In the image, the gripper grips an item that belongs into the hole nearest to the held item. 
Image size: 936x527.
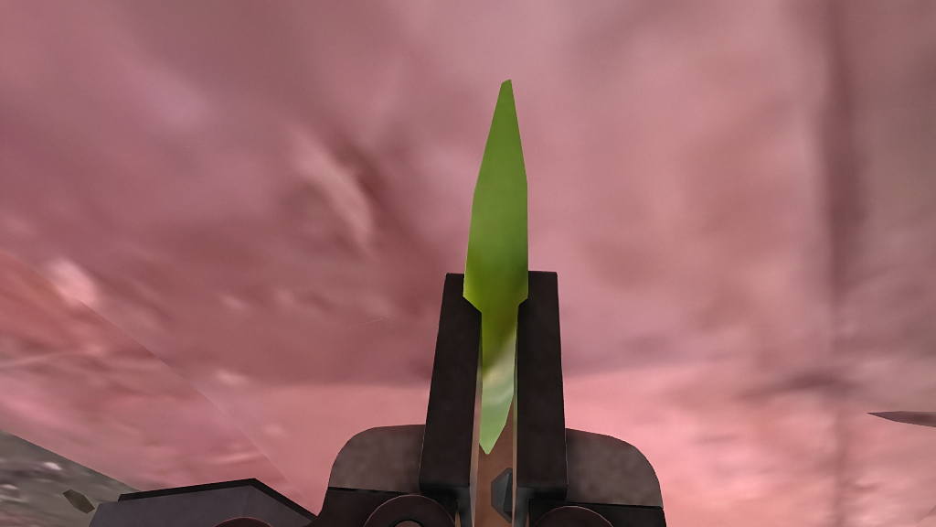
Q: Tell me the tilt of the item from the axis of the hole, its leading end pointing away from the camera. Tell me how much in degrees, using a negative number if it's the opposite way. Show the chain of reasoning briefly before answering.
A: If it were straight, the item would be seen about 24° from end-on
It's seen about 26° from end-on
Its back end leans 26 - 24 = 2° away from the camera, so its leading end points towards the camera
So: -2
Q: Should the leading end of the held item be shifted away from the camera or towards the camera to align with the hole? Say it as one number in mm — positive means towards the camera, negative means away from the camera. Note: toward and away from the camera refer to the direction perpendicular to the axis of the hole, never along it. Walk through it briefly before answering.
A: Leading end at (487, 452), hole at (518, 494)
Gap along the axis ≈ 16.9 mm
Pushed straight in, it lands at (484, 480)
Its miss has a component of 7.8 px away from the camera
Scale that way ≈ 3.85 px/mm
Offset = 7.8 / 3.85 = 2.0 mm
So: 2.0
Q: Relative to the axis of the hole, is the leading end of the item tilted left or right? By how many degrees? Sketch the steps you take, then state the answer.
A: Leading end at (487, 452)
50 mm back along its center line: (493, 323)
If it were straight, that would be at (499, 331)
The difference has a component of 7.3 px left
At about 5.69 px/mm, that's 7.3 / 5.69 = 1.3 mm
Its back end leans asin(1.3 / 50) = 1° that way, so its leading end points right
So: 1° right
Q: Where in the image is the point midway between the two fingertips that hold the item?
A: (499, 312)
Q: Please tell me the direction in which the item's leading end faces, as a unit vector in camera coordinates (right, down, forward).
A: [0.00, 0.69, 0.72]
